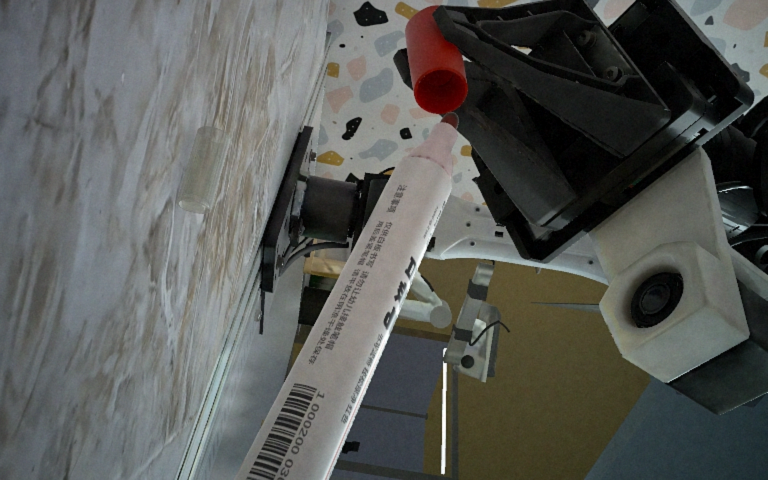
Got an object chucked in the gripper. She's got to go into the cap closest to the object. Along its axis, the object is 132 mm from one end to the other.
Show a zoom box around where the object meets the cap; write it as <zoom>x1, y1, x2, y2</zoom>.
<zoom>400, 50, 540, 190</zoom>
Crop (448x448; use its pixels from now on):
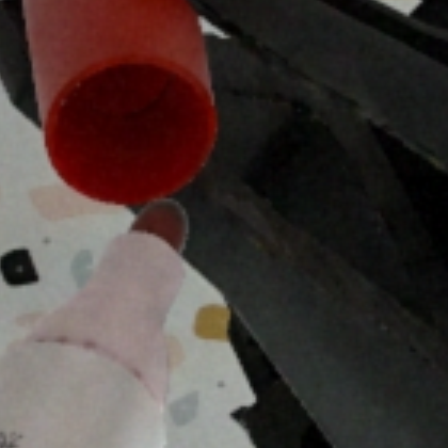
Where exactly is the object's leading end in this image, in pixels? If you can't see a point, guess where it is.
(171, 205)
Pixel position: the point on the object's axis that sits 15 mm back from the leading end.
(118, 319)
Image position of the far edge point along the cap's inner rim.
(140, 195)
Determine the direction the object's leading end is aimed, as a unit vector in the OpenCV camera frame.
[0.35, -0.74, 0.57]
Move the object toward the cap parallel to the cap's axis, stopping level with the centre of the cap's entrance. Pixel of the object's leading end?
(161, 147)
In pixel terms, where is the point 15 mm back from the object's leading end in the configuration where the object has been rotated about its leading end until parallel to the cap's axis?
(188, 307)
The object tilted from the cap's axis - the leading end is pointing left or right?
Right
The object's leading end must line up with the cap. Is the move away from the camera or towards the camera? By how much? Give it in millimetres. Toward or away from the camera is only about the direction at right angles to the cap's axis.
2.1 mm towards
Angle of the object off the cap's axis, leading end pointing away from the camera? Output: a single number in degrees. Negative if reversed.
-4
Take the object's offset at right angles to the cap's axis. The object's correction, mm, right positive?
-2.6 mm
